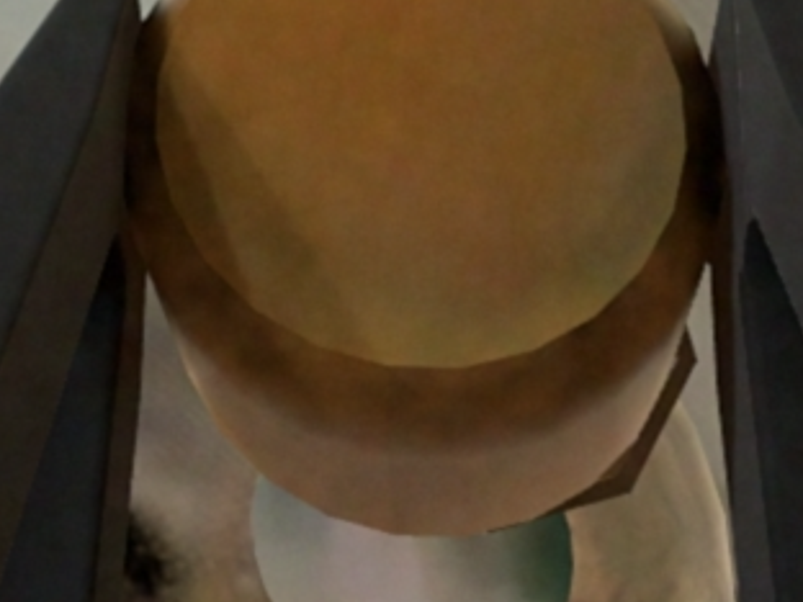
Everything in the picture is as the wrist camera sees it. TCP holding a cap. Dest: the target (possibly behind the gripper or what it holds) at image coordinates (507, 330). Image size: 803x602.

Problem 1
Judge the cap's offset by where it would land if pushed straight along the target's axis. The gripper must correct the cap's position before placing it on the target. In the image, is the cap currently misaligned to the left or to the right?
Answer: To the left
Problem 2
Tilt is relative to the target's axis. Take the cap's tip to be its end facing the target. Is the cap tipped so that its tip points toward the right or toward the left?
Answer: Its tip points toward the right.
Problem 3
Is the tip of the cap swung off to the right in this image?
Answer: Yes.
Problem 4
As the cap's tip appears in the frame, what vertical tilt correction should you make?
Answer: Tip tilted up
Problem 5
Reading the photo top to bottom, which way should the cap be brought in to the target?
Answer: Toward the bottom
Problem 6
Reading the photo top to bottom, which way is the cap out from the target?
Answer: Toward the top
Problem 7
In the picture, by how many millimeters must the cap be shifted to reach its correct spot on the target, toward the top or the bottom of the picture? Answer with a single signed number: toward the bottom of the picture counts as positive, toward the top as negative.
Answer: +1.7 mm
